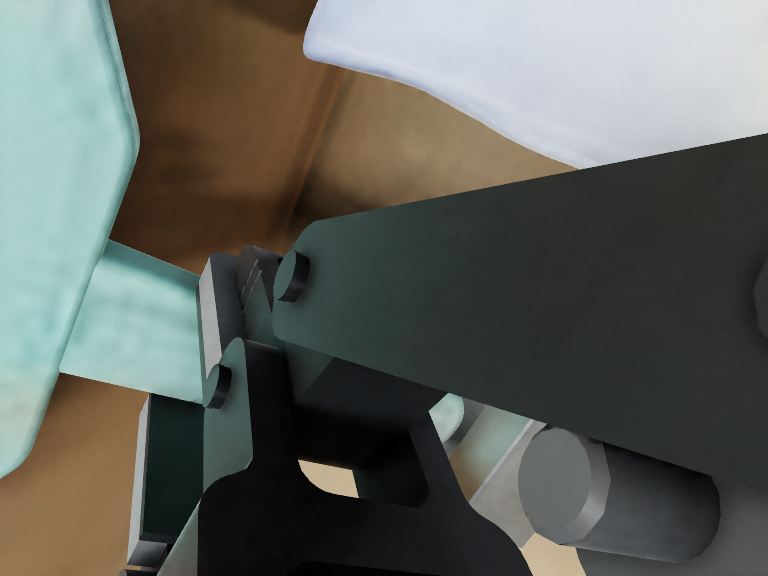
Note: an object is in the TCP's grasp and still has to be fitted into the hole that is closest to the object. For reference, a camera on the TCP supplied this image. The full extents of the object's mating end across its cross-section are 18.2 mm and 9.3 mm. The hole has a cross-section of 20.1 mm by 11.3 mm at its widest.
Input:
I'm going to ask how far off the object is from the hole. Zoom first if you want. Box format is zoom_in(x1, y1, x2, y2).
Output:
zoom_in(400, 340, 580, 520)
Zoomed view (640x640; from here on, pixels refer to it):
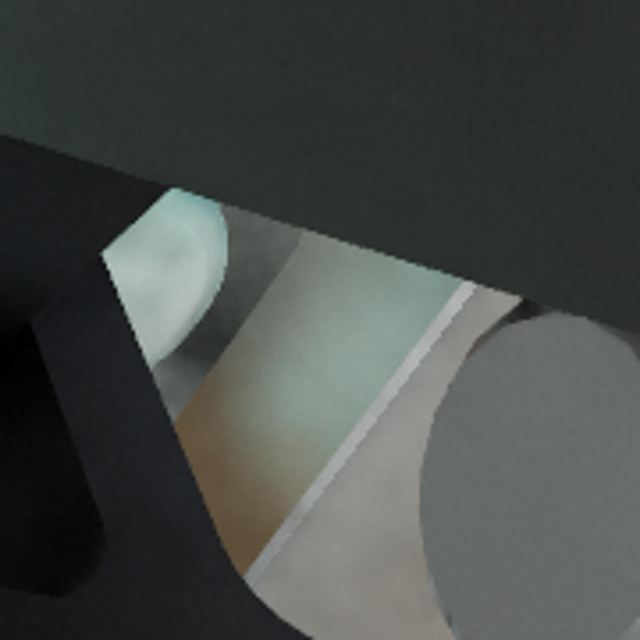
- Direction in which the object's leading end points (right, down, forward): [0.84, 0.33, 0.43]
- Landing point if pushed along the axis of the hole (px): [220, 288]
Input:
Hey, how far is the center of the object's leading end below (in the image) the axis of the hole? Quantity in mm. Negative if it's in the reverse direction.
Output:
0.3
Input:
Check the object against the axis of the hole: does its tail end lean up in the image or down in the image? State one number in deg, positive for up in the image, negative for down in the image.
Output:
1.5
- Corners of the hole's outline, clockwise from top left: [253, 108], [315, 221], [152, 453], [103, 331]
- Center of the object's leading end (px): [185, 279]
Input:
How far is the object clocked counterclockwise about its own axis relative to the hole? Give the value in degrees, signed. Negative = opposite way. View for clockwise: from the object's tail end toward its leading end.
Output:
3.7
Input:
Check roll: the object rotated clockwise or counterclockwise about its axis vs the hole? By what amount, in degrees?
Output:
Counterclockwise, 3.7 degrees
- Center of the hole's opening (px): [203, 279]
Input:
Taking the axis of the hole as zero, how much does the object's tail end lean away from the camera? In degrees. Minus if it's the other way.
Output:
-2.1
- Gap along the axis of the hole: 2.8 mm
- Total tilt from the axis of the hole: 2.6 degrees
